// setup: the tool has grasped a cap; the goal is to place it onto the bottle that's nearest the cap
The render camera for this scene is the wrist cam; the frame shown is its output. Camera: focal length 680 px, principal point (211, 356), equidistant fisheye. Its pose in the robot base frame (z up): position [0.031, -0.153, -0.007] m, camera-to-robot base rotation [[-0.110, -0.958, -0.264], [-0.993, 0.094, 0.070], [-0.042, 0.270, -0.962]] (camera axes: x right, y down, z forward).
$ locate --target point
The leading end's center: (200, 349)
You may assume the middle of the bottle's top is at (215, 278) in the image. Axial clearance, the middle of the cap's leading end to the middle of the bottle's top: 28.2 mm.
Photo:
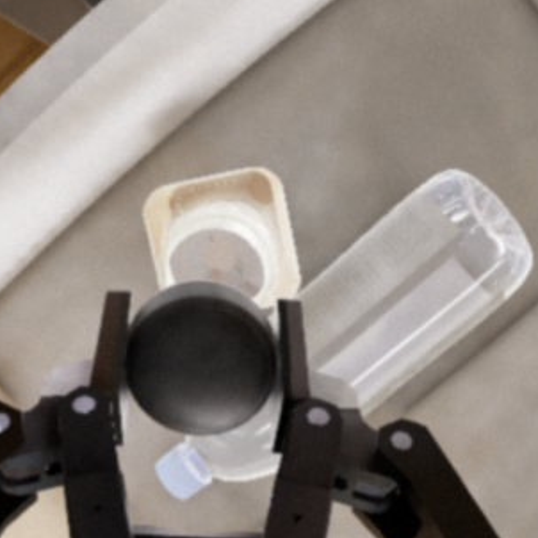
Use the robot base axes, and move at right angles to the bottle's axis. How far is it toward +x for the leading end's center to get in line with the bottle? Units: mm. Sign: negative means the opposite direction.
14.4
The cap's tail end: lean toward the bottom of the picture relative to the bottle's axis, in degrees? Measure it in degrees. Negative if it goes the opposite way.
6
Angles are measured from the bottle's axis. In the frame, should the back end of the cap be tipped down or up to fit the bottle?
up
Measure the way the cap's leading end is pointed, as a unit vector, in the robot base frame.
[0.11, 0.04, -0.99]
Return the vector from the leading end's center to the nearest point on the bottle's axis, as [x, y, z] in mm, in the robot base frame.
[14.4, -4.4, 0.0]
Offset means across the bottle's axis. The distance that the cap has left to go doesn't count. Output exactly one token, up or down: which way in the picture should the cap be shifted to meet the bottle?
up
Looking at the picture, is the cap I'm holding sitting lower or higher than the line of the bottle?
lower
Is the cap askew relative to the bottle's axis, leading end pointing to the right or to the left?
Left
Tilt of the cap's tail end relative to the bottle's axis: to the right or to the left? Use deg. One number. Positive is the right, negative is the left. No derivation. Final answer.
3
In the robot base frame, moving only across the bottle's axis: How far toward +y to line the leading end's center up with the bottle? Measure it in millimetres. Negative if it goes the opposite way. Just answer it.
-4.4
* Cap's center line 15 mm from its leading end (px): (200, 370)
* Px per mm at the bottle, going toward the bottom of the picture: 3.2
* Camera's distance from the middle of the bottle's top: 20.9 cm
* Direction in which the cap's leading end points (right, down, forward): [-0.01, -0.37, 0.93]
